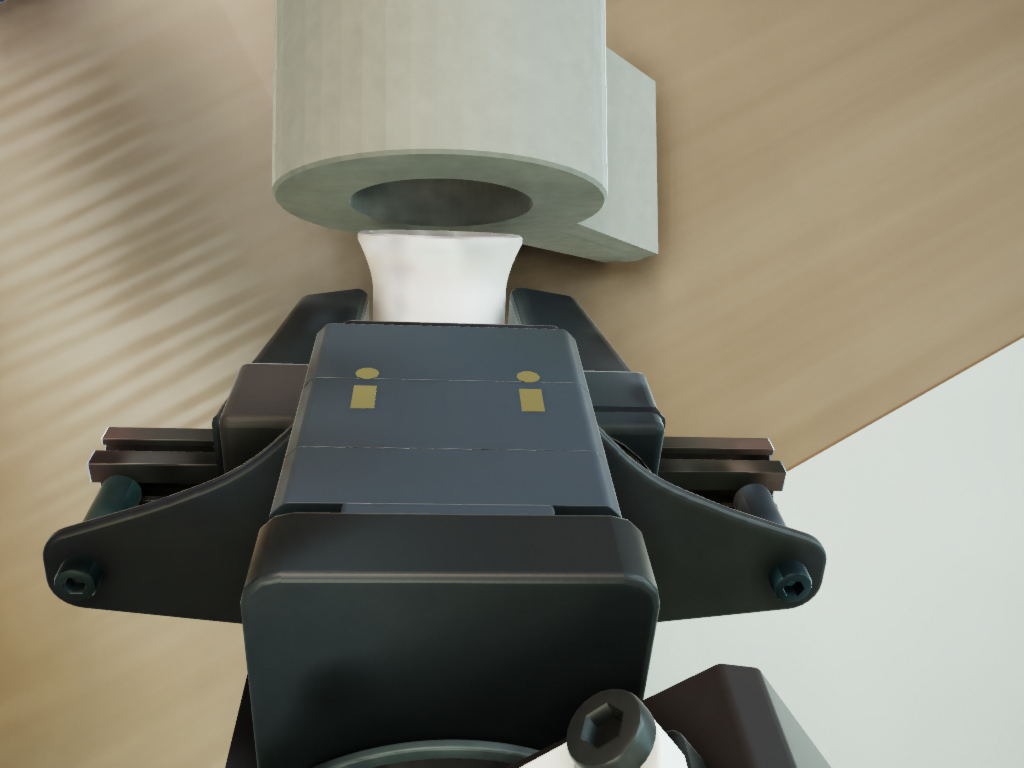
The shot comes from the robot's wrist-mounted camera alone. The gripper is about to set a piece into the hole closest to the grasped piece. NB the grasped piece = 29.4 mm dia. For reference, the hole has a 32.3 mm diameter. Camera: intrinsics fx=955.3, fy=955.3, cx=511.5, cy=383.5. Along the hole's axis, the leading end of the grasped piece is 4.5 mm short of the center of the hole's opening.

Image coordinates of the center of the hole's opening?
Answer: (441, 204)
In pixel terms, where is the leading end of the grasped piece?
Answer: (440, 233)
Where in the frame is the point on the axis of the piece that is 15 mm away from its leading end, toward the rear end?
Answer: (439, 316)
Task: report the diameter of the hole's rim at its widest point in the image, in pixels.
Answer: 183 px
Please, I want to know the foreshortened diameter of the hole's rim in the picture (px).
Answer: 48 px
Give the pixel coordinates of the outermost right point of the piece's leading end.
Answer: (522, 235)
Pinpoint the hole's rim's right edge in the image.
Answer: (532, 206)
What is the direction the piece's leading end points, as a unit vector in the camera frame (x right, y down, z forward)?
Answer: [0.03, -0.98, -0.19]
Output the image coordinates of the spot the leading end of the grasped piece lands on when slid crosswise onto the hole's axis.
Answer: (441, 230)
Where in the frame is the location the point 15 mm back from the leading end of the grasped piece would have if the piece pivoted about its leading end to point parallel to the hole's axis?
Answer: (440, 316)
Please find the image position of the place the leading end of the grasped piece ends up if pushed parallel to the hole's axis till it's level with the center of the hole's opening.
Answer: (440, 208)
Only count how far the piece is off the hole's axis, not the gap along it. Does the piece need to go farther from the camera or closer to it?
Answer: Closer to the camera, by 2.5 mm.
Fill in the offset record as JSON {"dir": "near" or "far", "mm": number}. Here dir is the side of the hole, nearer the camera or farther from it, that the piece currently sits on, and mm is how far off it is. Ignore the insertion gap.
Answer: {"dir": "far", "mm": 2.5}
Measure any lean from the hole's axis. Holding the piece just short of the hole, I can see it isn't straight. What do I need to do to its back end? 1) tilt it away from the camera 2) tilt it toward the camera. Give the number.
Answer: 2
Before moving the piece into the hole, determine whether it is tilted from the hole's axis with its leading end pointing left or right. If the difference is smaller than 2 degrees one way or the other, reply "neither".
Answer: neither
